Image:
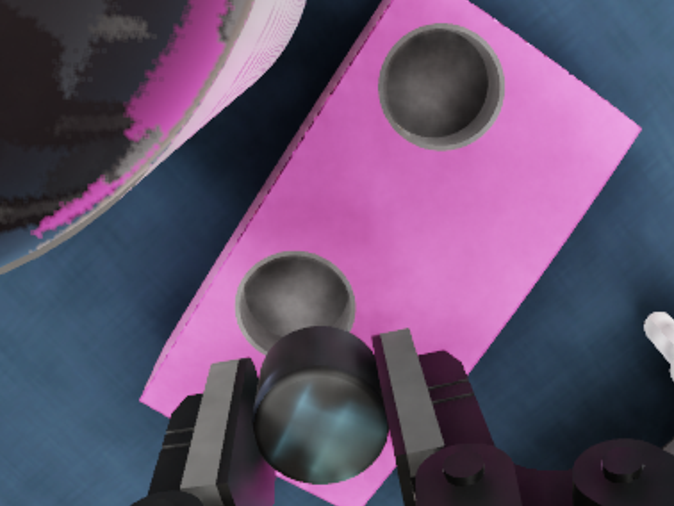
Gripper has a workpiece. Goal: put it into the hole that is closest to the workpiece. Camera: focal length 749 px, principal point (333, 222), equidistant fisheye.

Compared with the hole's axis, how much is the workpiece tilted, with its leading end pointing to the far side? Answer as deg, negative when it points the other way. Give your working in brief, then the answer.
If it were straight, the workpiece would be seen about 27° from end-on
It's seen about 27° from end-on
Its rear end leans 27 - 27 = 0°
=> 0

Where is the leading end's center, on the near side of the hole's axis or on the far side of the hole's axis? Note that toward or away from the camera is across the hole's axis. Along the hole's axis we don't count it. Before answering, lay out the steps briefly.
Leading end at (320, 381), hole at (295, 308)
Gap along the axis ≈ 21.8 mm
Pushed straight in, it lands at (320, 334)
Its miss has a component of 24.9 px to the far side
Scale that way ≈ 4.42 px/mm
Offset = 24.9 / 4.42 = 5.6 mm
=> far side

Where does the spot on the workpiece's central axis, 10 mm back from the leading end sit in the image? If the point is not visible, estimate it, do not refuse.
(320, 407)

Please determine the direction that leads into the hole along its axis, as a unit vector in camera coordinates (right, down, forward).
[-0.02, -0.26, 0.97]

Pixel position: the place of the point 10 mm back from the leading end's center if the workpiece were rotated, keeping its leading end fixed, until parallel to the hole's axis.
(320, 407)

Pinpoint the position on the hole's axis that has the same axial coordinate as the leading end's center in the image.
(291, 352)
